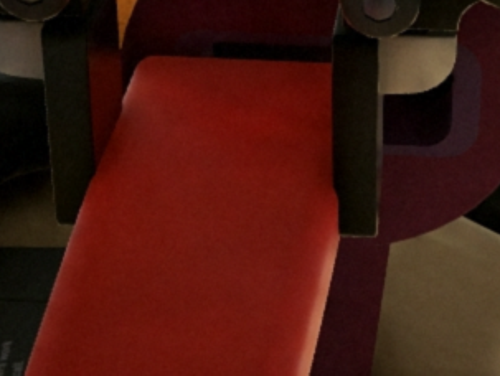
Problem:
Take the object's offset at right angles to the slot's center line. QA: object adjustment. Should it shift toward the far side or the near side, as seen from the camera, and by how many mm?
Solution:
Near side, 3.3 mm
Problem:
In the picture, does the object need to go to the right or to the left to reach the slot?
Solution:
It needs to go to the right.
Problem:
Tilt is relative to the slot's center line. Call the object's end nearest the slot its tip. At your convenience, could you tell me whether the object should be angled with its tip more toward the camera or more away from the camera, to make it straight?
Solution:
Toward
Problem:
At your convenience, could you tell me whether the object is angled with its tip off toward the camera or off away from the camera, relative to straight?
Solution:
Away
